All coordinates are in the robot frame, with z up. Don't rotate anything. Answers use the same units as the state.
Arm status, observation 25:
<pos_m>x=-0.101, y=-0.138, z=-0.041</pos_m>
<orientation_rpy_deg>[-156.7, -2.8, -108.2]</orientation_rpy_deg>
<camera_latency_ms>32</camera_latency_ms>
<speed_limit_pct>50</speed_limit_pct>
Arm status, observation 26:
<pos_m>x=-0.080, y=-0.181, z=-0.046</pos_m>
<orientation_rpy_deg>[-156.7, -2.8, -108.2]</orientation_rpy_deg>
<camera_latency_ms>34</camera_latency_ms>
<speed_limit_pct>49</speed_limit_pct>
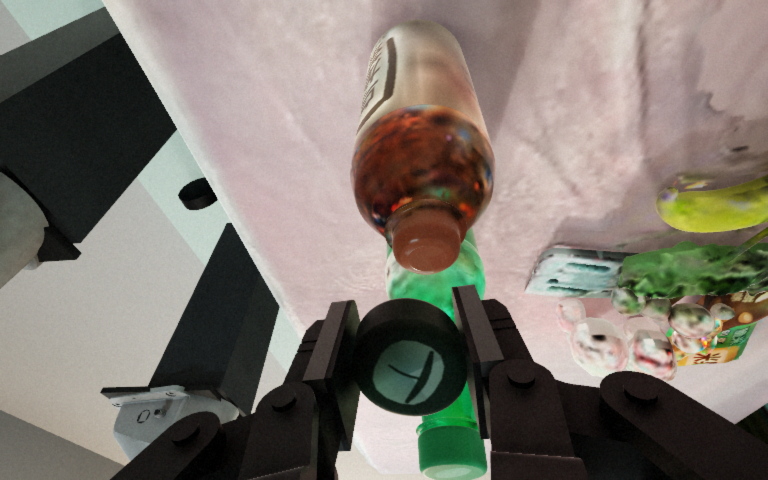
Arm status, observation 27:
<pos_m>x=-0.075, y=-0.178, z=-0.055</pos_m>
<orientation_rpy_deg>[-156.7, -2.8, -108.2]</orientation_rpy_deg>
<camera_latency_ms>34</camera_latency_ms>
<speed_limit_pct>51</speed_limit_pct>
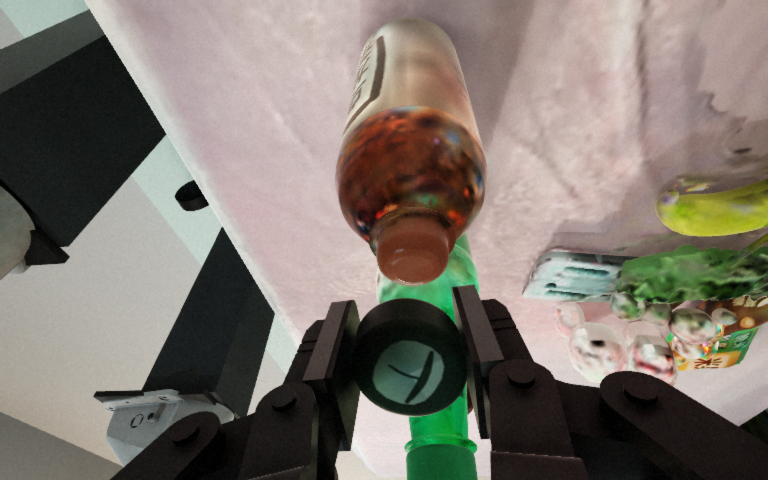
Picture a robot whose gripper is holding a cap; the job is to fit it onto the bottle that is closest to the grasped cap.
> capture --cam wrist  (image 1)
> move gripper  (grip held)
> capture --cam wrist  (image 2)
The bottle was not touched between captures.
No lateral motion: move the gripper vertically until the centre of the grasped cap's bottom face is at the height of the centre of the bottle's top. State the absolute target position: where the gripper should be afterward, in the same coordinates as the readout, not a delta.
x=-0.075, y=-0.178, z=-0.082
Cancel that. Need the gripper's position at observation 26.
x=-0.080, y=-0.181, z=-0.046
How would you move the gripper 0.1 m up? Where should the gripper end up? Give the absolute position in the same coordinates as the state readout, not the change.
x=-0.075, y=-0.178, z=0.045
